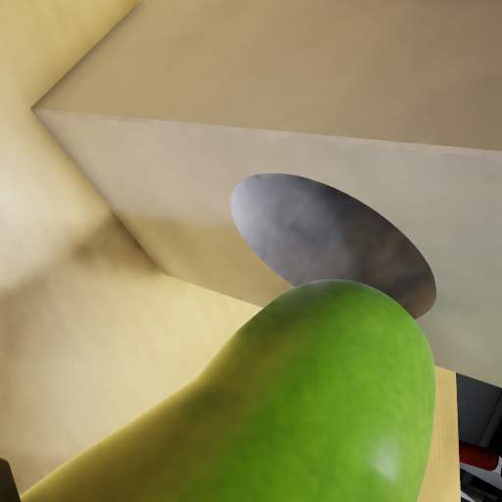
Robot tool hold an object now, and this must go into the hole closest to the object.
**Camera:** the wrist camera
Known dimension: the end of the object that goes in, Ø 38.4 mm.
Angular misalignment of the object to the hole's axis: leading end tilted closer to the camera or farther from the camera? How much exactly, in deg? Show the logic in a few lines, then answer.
Leading end at (375, 298)
30 mm back along its center line: (287, 462)
If it were straight, that would be at (288, 460)
The difference has a component of 3.3 px farther from the camera
At about 1.05 px/mm, that's 3.3 / 1.05 = 3.1 mm
Its rear end leans asin(3.1 / 30) = 6° that way, so its leading end points closer to the camera
Final answer: Closer, 6°
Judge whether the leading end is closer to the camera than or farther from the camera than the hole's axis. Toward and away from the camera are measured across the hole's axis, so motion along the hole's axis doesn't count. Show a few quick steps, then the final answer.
Leading end at (375, 298), hole at (326, 254)
Gap along the axis ≈ 3.2 mm
Pushed straight in, it lands at (383, 284)
Its miss has a component of 2.3 px closer to the camera
Scale that way ≈ 2.68 px/mm
Offset = 2.3 / 2.68 = 0.9 mm
Final answer: Closer
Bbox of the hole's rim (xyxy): [230, 173, 435, 322]
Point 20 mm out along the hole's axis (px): (268, 349)
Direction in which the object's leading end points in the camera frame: [0.51, -0.80, 0.31]
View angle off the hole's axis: 63°
